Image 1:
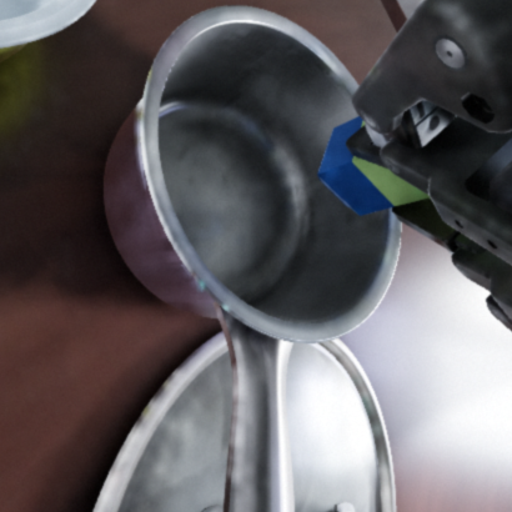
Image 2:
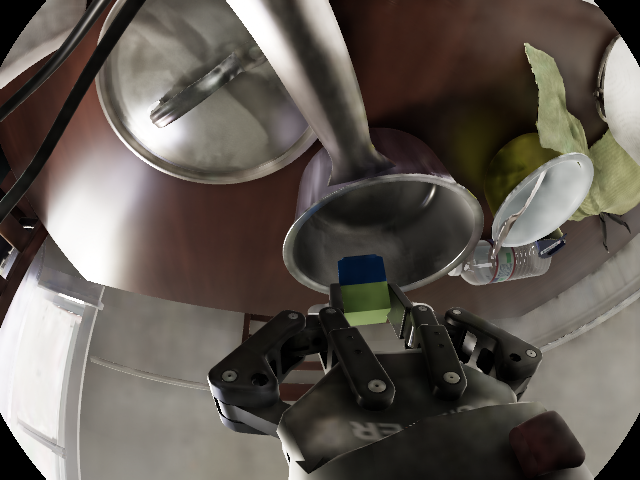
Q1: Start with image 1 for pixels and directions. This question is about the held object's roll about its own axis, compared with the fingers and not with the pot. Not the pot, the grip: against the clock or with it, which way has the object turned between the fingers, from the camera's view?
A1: against

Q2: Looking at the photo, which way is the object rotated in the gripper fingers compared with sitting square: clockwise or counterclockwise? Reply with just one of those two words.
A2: counterclockwise

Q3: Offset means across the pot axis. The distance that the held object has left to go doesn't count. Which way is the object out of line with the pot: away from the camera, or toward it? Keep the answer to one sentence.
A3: It is out of line away from the camera.

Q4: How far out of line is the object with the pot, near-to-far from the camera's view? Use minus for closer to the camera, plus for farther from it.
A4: +17.8 mm

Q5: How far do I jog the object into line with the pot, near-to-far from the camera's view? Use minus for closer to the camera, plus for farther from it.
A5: -17.8 mm

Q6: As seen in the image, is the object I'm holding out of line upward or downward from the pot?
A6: downward

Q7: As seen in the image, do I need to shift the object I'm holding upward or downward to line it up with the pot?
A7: upward

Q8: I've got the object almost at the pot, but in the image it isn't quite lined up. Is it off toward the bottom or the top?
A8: bottom
